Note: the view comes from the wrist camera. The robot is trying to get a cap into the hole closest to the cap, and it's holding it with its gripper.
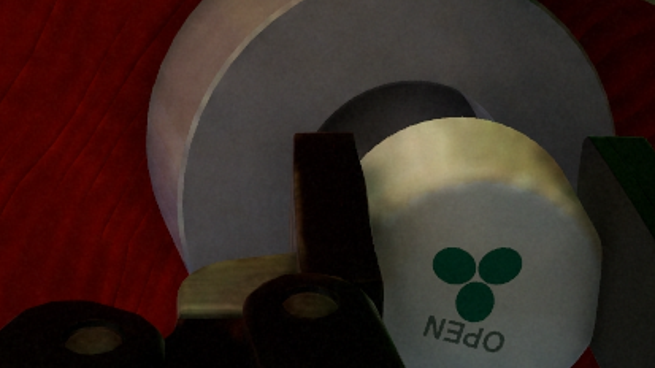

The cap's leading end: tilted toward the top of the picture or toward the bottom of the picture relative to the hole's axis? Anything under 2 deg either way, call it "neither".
up

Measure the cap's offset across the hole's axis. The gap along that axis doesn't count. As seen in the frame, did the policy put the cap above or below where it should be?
Above

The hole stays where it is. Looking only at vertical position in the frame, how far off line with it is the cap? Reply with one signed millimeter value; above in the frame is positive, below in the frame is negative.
+2.7 mm

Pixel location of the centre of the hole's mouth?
(404, 190)

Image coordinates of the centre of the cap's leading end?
(452, 229)

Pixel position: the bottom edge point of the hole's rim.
(401, 297)

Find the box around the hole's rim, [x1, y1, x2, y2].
[295, 80, 511, 297]

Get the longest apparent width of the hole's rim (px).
227 px

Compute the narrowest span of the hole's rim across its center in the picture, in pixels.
206 px

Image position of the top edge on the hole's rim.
(408, 80)

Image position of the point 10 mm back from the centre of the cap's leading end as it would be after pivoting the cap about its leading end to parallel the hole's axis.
(481, 259)

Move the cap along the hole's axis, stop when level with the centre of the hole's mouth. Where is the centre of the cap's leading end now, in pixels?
(395, 172)
